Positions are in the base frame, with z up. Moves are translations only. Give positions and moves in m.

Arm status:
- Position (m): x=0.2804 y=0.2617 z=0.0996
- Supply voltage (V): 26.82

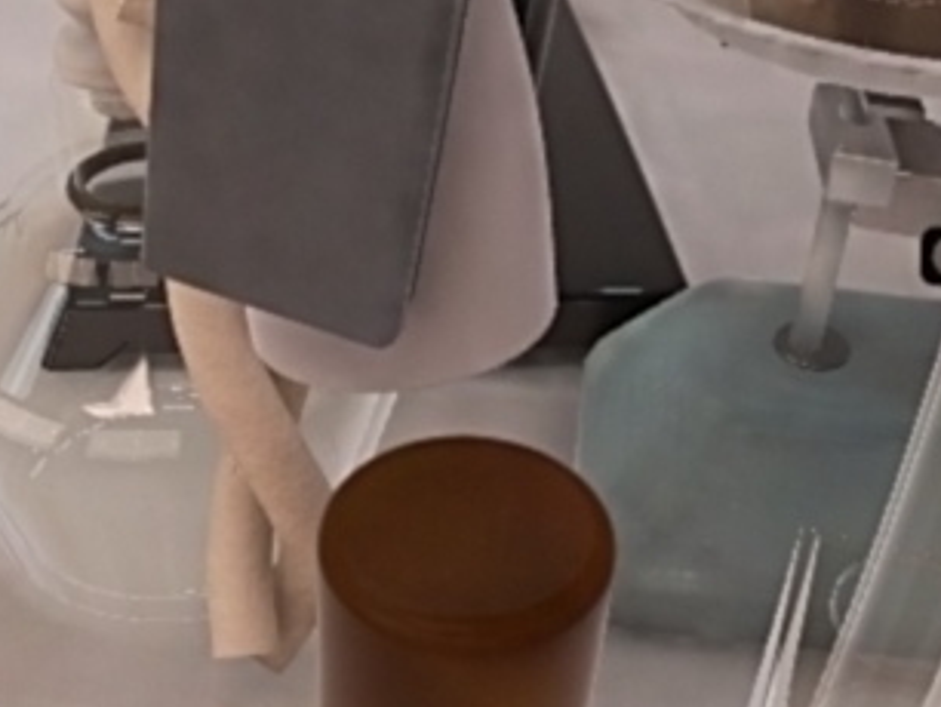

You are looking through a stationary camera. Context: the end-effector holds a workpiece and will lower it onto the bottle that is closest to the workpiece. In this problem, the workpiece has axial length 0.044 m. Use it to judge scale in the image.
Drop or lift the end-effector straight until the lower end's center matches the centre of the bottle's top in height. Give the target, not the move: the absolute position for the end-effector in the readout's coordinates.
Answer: x=0.2804 y=0.2617 z=0.0775
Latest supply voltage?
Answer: 26.82 V
